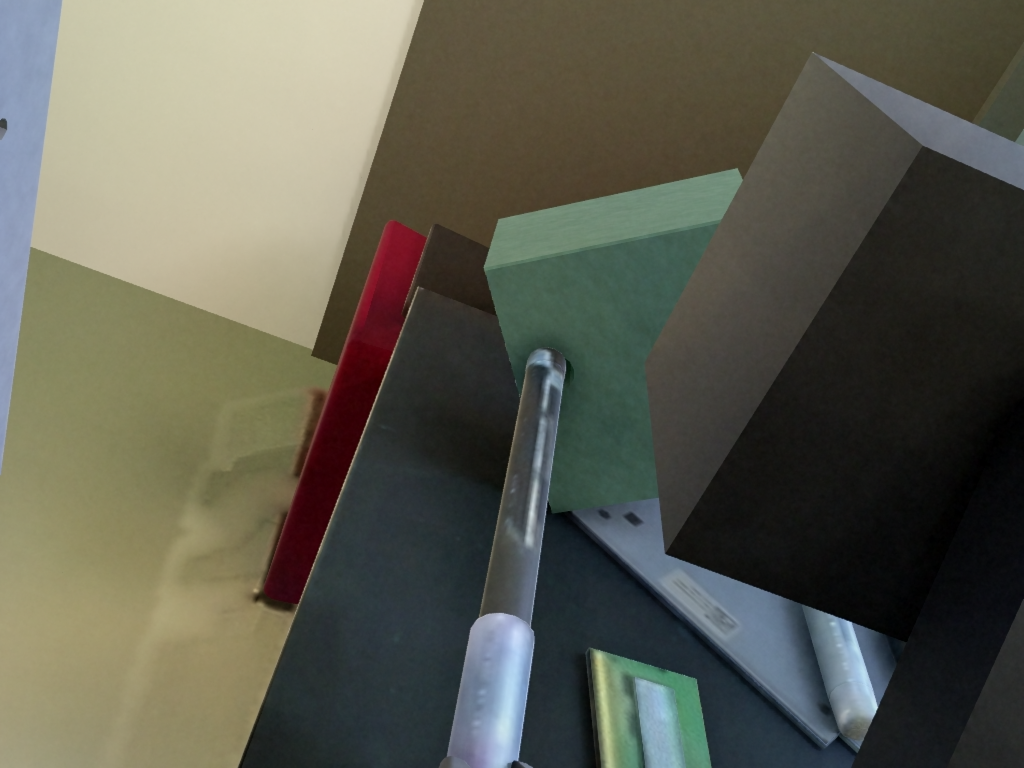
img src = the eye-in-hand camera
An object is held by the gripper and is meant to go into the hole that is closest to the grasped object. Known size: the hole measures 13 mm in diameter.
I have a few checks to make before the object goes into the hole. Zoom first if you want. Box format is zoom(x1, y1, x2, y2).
zoom(470, 310, 630, 470)
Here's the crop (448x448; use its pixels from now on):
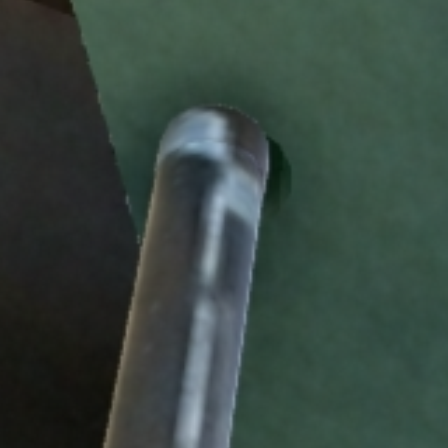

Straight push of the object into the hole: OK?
Not yet. Tilt the object's rear end 8.2 degrees to the near side, pivoting on its leading end. Shift the object 1.8 mm right and 5.4 mm to the far side. Then push it straight in.
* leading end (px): [215, 145]
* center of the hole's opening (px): [230, 178]
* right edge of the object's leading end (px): [270, 152]
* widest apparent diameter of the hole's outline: 124 px
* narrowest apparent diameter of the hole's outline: 108 px
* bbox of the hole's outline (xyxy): [169, 122, 291, 232]
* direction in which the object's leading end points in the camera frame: [0.12, -0.60, 0.79]
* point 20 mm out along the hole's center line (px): [220, 275]
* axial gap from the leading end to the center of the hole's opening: 3.4 mm
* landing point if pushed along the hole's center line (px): [217, 130]
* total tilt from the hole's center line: 8.3 degrees
